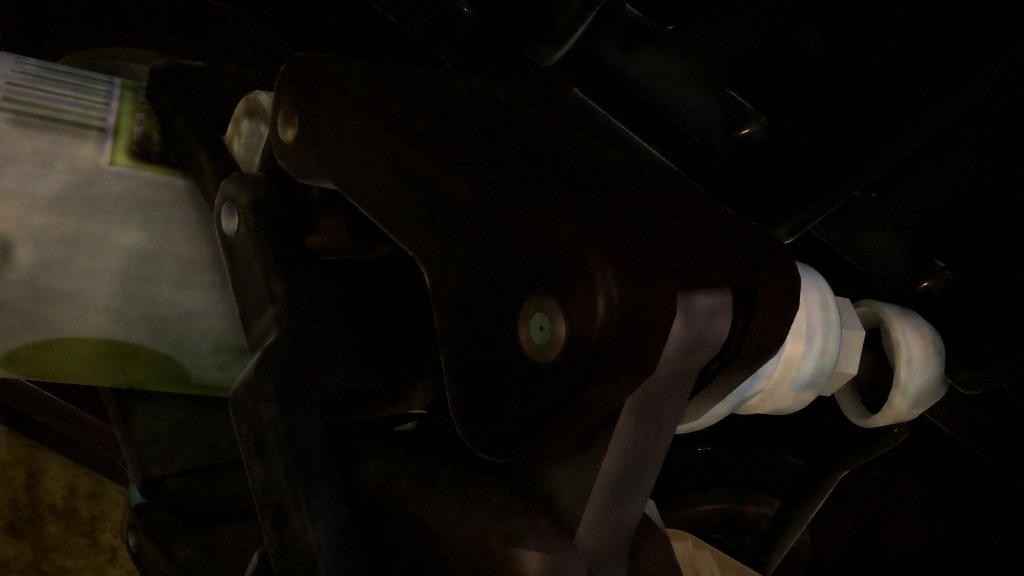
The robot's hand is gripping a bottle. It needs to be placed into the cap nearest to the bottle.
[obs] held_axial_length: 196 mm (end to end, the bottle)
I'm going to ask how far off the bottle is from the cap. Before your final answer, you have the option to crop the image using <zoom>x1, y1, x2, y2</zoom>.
<zoom>760, 260, 980, 480</zoom>
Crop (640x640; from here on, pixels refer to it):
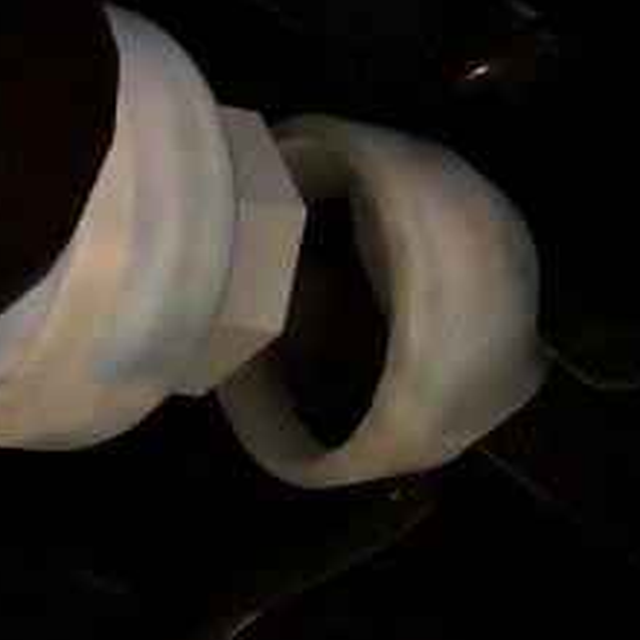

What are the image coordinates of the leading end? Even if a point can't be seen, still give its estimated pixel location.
[187, 244]

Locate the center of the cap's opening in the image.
[295, 298]

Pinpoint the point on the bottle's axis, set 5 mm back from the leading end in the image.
[143, 237]

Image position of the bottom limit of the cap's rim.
[294, 462]

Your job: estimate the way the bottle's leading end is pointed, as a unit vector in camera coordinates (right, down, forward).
[0.89, 0.14, 0.43]

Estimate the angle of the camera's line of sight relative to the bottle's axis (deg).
46°

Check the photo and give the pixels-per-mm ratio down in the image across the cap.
11.7

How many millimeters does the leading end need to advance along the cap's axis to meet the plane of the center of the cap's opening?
8.5 mm

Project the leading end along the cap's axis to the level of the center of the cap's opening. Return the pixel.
[278, 247]

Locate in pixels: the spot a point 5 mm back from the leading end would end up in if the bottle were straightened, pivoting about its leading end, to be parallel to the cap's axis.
[133, 242]

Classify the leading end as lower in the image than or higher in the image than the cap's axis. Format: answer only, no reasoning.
Higher

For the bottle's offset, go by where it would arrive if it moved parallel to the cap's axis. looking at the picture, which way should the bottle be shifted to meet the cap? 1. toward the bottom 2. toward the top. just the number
1

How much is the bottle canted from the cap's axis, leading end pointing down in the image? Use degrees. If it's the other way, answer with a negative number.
5

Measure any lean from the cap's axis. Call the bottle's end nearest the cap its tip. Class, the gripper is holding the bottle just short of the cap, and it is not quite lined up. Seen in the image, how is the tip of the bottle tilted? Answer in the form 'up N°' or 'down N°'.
down 5°

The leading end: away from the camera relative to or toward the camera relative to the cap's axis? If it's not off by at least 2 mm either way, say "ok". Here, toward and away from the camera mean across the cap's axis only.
Away

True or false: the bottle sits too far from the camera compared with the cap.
True

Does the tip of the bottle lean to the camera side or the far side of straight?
It leans to the far side, by 15°.

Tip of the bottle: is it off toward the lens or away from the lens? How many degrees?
Away from the lens, 15°

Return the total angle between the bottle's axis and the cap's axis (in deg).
16°
